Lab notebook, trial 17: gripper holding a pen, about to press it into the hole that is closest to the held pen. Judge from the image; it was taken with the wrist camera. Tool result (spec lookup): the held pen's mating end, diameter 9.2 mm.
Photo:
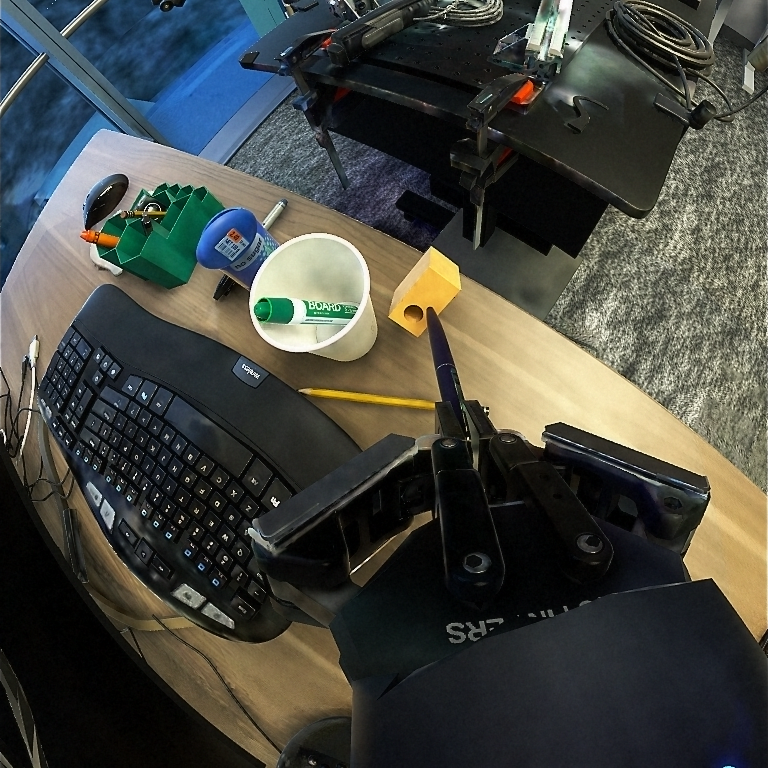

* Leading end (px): [430, 310]
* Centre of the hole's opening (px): [413, 313]
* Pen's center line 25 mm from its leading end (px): [434, 328]
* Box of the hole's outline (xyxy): [403, 304, 423, 322]
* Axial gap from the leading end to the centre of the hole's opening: 0.81 cm
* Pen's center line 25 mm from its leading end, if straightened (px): [428, 327]
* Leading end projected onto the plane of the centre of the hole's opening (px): [430, 304]
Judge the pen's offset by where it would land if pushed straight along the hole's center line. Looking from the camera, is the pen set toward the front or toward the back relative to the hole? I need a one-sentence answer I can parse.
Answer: It is set toward the front.
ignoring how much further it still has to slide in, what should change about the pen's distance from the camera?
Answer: make it farther
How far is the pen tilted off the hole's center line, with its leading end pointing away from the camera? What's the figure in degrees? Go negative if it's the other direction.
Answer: 0
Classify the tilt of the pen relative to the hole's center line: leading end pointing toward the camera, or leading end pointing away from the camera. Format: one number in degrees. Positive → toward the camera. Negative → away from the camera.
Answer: 0
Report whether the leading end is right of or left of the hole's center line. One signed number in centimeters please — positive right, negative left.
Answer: 1.08
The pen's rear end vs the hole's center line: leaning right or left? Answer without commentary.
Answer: Right
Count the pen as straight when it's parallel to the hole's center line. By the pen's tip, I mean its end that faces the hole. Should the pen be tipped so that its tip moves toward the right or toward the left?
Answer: Its tip should move toward the right.
